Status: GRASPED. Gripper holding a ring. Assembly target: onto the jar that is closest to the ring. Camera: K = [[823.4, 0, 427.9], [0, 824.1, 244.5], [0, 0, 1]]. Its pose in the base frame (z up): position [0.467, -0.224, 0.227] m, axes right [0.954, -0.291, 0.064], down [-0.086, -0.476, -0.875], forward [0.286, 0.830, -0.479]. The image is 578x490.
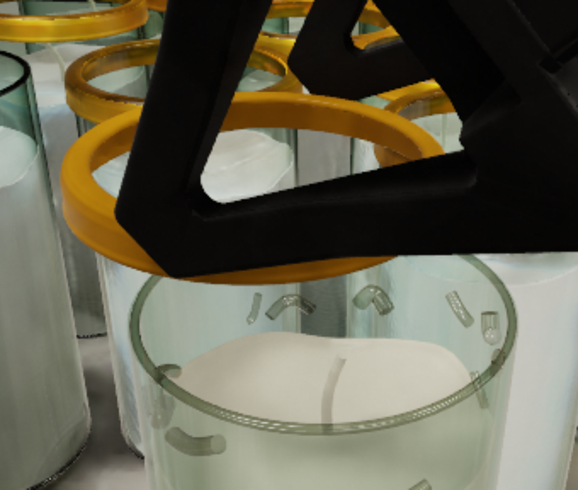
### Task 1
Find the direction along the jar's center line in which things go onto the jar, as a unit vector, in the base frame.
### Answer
[0.00, 0.00, -1.00]

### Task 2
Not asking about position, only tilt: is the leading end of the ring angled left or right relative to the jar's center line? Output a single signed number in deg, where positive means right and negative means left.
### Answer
0

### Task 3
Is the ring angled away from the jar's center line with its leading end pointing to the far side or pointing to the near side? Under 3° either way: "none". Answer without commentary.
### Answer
none

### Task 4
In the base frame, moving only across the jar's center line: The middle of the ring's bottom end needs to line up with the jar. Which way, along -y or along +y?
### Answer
-y

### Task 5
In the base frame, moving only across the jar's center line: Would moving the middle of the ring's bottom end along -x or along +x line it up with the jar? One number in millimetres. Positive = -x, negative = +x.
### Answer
-7.7

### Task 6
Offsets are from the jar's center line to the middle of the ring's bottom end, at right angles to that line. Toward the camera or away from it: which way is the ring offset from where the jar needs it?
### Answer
Away

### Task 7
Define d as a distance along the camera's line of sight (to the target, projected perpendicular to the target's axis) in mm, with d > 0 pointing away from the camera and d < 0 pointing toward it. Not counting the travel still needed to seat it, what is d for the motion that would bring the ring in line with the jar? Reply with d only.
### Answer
-27.7
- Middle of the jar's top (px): [328, 300]
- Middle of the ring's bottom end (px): [264, 190]
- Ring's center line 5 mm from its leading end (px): [263, 167]
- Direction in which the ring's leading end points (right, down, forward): [-0.06, 0.88, 0.47]
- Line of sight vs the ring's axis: 65°
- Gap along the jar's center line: 9.2 mm
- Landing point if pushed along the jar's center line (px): [265, 230]
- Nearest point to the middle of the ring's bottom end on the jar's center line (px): [328, 256]
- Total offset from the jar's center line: 30.2 mm
